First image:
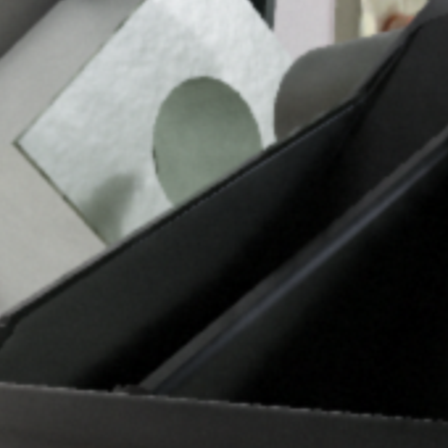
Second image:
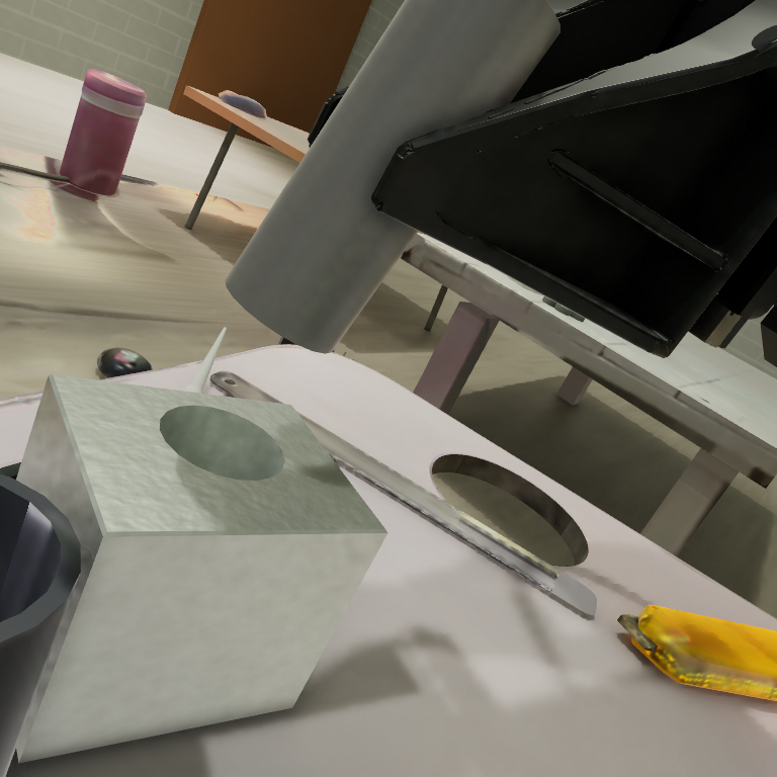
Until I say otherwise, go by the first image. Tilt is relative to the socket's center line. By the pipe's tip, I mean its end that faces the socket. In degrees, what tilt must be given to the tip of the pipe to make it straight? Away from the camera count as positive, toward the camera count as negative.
-10.4°
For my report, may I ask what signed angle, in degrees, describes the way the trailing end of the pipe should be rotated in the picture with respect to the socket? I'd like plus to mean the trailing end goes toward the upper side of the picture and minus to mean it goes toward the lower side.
+3.3°
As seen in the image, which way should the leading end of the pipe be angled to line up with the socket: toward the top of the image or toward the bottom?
bottom
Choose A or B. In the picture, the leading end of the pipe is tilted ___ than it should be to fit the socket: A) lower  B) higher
B
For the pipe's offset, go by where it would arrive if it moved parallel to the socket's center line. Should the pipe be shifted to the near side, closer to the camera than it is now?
No
